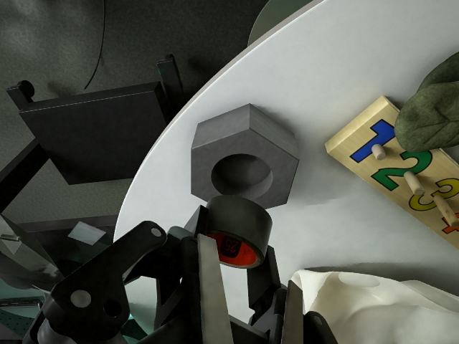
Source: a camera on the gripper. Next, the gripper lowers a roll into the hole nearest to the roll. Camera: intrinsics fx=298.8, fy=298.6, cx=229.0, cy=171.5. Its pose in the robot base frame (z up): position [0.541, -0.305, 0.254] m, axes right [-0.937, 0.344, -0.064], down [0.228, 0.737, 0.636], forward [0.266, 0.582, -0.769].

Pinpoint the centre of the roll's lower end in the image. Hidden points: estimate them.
[238, 216]
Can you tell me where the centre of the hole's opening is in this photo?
[241, 178]
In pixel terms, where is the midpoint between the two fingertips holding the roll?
[228, 235]
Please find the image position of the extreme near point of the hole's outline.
[243, 153]
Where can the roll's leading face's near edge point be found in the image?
[238, 195]
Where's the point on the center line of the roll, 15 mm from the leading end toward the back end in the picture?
[232, 235]
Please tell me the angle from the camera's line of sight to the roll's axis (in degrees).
58
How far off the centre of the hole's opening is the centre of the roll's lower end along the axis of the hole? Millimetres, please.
36 mm
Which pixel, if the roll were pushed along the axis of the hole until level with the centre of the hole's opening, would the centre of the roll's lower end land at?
[240, 180]
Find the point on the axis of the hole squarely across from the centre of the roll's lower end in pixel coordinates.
[239, 213]
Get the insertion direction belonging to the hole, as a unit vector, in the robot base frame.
[0.00, 0.00, -1.00]
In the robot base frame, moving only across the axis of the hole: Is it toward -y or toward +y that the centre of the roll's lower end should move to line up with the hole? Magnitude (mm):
2 mm -y
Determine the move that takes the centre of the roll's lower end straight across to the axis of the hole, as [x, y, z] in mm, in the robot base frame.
[-1.6, -2.1, 0.0]
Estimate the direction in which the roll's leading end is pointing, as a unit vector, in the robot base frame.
[-0.27, -0.07, -0.96]
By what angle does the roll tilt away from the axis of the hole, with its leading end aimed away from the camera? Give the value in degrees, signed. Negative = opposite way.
-9
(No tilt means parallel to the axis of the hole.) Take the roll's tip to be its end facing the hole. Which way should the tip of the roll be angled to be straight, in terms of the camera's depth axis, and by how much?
Away from the camera, 9°
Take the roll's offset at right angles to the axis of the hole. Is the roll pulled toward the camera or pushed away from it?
pushed
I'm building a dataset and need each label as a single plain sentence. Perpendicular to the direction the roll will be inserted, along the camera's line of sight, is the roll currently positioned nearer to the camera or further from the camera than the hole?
It is positioned further from the camera.
